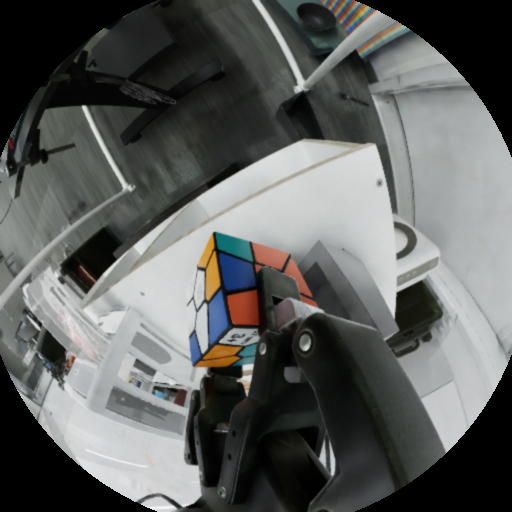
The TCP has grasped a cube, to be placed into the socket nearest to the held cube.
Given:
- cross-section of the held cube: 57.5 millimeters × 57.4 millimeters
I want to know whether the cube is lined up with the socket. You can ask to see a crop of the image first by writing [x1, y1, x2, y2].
[140, 220, 400, 480]
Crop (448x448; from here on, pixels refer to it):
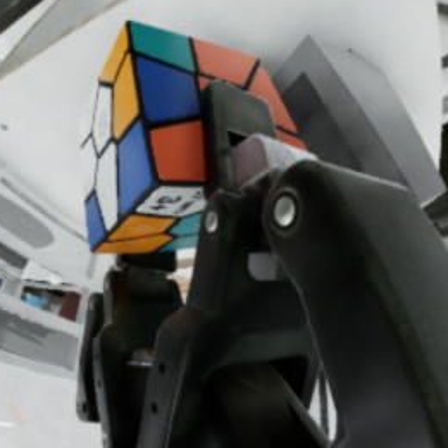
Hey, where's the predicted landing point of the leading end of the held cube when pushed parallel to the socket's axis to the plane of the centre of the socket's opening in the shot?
[283, 155]
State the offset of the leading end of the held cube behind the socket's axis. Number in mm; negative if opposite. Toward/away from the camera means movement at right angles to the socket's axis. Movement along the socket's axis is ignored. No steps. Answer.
3.3
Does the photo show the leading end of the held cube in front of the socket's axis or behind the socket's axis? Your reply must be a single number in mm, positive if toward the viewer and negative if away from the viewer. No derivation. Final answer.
-3.3
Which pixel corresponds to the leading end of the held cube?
[242, 154]
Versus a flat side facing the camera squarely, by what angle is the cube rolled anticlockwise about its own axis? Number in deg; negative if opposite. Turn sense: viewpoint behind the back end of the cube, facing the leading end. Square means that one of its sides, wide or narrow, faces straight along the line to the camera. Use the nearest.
34.4
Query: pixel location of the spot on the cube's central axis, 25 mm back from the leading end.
[190, 151]
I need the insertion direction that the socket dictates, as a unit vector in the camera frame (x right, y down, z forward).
[0.83, 0.20, 0.52]
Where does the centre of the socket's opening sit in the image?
[288, 169]
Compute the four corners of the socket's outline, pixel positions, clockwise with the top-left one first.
[303, 70], [376, 193], [268, 257], [228, 150]
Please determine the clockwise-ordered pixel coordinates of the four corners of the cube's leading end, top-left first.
[259, 55], [324, 179], [224, 244], [191, 136]
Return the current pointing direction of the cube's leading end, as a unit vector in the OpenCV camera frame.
[0.83, 0.21, 0.52]
